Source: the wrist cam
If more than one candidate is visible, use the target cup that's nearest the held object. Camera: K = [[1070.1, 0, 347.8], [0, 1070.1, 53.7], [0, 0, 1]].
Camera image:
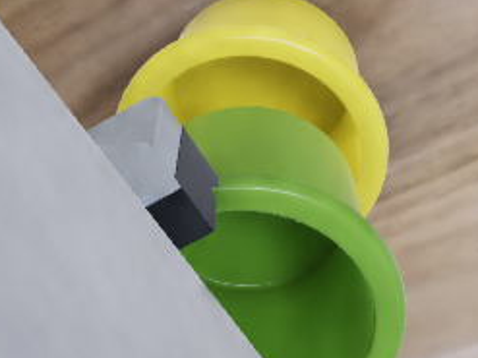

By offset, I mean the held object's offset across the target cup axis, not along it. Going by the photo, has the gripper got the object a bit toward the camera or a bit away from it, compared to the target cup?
A bit toward the camera, 1.5 mm.
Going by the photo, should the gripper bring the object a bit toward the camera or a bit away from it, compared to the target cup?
A bit away from the camera, 1.5 mm.
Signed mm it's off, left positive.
-1.5 mm
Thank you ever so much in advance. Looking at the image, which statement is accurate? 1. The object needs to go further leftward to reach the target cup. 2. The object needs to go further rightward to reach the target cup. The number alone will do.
1
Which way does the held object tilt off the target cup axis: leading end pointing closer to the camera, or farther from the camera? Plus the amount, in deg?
Farther, 2 degrees
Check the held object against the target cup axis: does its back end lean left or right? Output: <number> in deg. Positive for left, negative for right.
-3
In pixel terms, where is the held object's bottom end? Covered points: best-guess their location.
(249, 199)
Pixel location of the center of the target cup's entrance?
(249, 157)
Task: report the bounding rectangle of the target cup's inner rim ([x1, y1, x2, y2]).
[138, 56, 361, 249]
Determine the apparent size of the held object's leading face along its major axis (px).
214 px
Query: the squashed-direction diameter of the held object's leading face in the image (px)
182 px
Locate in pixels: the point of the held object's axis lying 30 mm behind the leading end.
(242, 300)
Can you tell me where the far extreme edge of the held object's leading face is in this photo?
(233, 286)
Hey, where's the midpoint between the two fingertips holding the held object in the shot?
(258, 302)
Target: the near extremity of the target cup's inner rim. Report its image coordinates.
(268, 58)
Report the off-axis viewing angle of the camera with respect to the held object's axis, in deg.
32 degrees
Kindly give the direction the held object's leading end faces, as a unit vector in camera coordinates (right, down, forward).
[-0.05, -0.41, 0.91]
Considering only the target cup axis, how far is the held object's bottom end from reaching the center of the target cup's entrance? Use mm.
17.0 mm
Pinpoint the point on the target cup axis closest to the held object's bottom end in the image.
(240, 204)
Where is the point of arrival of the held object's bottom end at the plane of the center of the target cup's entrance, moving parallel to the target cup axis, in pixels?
(258, 152)
